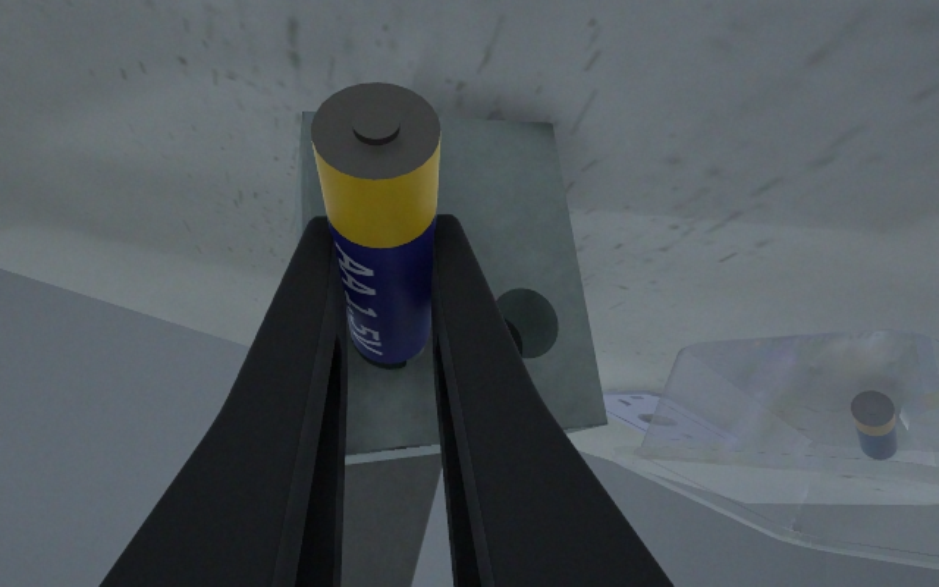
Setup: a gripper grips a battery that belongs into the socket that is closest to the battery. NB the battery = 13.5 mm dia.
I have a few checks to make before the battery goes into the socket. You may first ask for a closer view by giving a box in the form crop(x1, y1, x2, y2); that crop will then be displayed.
crop(270, 130, 560, 420)
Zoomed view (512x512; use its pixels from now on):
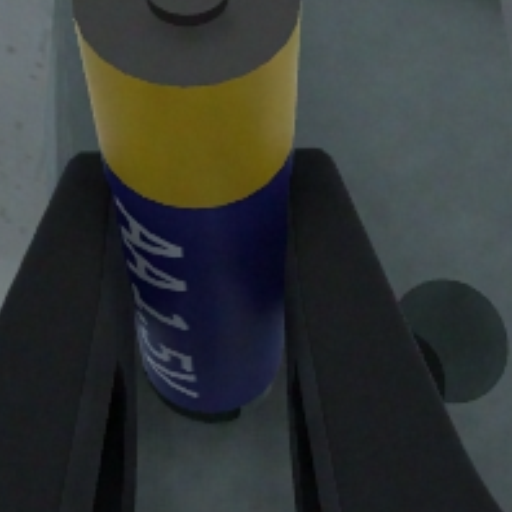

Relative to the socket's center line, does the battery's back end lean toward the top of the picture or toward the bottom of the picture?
up

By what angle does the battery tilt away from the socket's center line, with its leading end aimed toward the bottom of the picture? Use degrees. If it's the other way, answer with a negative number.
11

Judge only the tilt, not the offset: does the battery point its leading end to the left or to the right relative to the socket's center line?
right

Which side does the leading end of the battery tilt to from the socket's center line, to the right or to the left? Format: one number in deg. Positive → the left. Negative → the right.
-12

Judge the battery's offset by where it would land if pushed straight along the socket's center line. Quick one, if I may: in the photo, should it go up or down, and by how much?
Up, 2.1 mm

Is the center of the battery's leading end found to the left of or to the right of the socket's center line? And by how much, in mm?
1.6 mm left

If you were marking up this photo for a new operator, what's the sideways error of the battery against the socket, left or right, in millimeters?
Left, 1.6 mm
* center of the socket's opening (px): (211, 354)
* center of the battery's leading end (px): (213, 348)
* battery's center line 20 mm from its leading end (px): (205, 242)
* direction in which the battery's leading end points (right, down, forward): [-0.08, 0.48, 0.87]

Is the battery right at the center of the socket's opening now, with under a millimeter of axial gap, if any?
no
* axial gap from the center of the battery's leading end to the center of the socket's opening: 10.4 mm
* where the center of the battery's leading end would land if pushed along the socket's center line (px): (195, 373)
